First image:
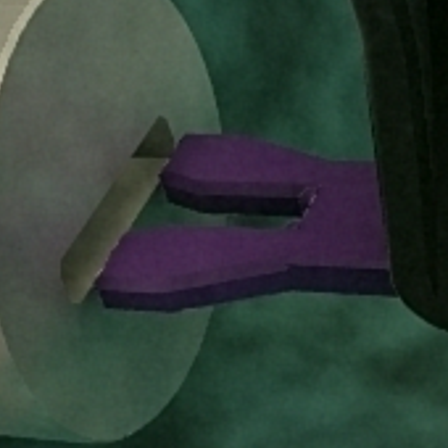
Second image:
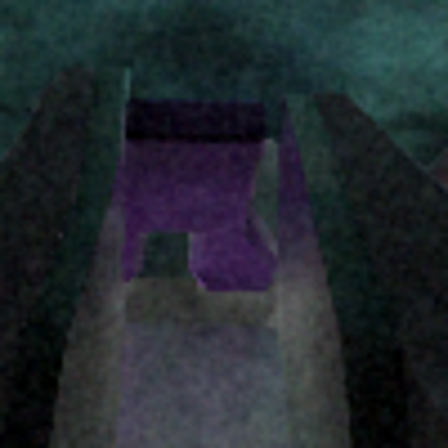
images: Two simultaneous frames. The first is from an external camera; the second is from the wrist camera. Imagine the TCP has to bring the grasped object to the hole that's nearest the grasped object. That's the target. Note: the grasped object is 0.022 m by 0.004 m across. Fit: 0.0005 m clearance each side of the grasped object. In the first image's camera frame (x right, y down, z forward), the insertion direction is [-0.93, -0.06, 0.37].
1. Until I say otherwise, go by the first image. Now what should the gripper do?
Move the grasped object 1 mm up in the image and 3 mm towards the camera. Then slide it straight in.

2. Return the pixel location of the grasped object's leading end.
[141, 217]

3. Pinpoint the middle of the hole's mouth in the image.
[121, 206]

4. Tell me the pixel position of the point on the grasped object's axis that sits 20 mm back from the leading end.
[347, 226]

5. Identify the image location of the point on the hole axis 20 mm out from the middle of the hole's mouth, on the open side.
[327, 212]

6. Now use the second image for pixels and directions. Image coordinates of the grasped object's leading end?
[163, 276]

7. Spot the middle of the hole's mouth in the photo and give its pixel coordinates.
[178, 301]

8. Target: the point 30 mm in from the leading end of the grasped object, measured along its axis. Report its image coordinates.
[178, 152]

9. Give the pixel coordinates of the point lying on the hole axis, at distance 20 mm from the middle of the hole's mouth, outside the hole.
[191, 229]

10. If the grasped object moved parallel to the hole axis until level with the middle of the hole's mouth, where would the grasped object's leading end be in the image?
[163, 278]

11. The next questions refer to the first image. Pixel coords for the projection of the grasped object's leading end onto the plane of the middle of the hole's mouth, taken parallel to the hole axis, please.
[136, 217]

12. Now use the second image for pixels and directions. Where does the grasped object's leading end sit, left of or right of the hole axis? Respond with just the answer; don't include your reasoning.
left

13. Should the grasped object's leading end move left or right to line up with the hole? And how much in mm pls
right, 2 mm
